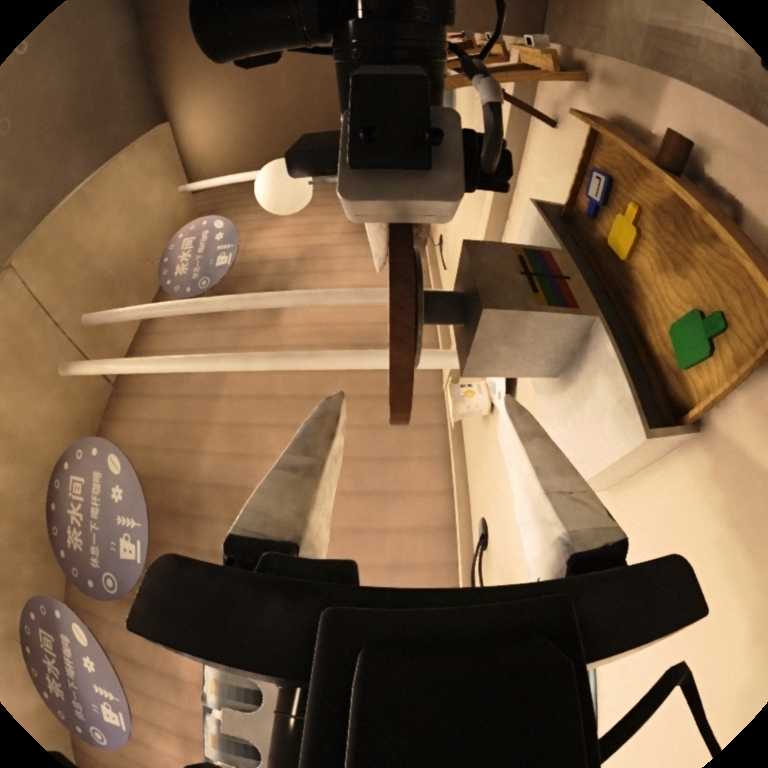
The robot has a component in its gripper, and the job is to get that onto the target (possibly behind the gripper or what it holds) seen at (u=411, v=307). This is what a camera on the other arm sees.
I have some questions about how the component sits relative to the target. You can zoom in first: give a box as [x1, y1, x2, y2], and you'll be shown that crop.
[190, 180, 530, 520]
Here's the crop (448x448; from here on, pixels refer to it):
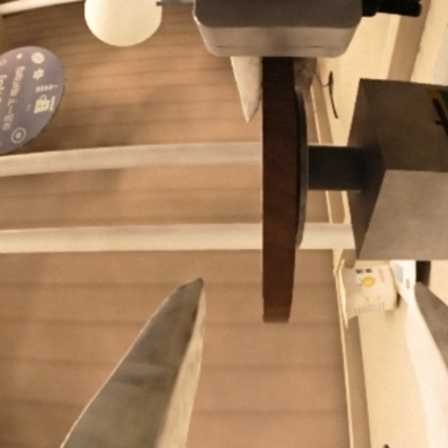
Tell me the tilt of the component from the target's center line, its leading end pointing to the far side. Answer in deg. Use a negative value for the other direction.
-1
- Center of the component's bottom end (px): (285, 174)
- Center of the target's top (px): (292, 167)
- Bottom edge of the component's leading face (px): (284, 315)
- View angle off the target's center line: 85°
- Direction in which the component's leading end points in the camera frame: [1.00, 0.00, -0.01]
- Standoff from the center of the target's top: 3.6 mm
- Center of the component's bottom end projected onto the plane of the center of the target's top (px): (293, 174)
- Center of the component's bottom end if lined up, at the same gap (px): (284, 167)
